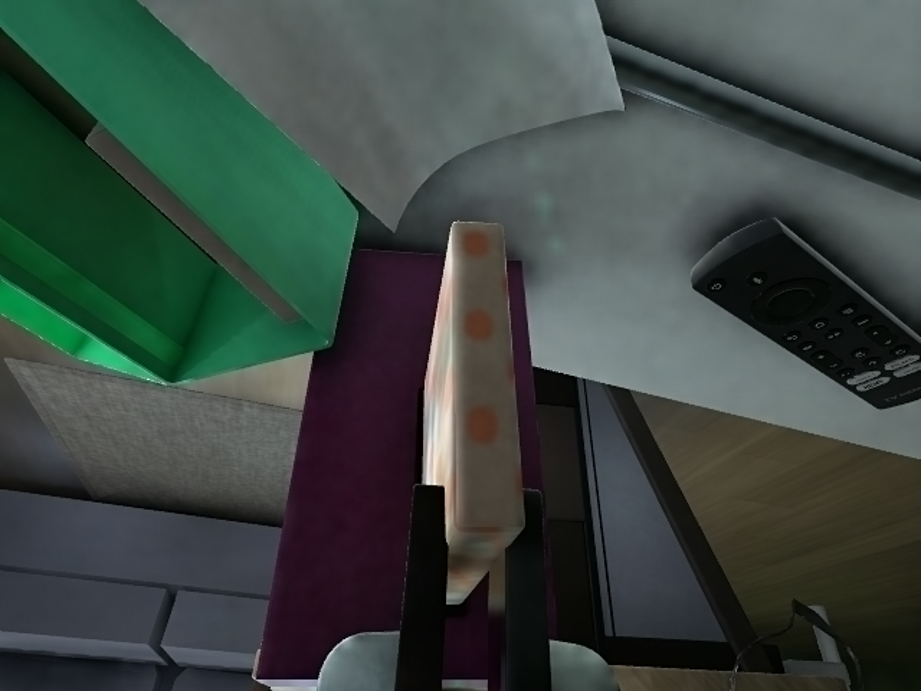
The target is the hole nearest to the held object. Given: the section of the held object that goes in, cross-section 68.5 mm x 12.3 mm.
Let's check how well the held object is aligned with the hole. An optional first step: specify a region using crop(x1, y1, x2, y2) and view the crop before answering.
crop(210, 120, 750, 660)
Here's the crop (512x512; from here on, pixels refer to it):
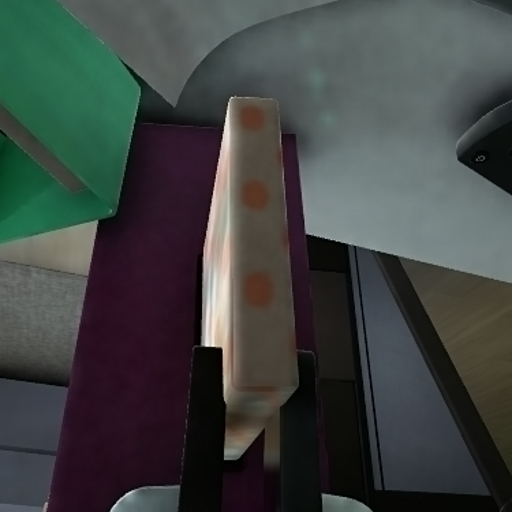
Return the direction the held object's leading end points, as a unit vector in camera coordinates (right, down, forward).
[-0.10, 0.53, 0.84]
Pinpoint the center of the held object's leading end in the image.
(219, 343)
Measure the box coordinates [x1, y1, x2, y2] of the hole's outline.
[188, 252, 247, 472]
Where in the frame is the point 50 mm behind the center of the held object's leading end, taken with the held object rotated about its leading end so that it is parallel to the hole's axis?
(235, 265)
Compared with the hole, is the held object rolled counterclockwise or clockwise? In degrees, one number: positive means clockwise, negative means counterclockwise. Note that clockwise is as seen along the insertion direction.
-1
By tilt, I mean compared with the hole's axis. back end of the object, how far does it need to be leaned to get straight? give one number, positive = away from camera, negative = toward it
+4°
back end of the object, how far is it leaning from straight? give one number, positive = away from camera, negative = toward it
-4°
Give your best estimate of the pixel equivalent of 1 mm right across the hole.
3.1
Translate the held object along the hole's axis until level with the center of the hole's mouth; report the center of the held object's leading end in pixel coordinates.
(218, 349)
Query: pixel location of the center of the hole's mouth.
(219, 349)
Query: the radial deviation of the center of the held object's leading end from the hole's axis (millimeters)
0 mm
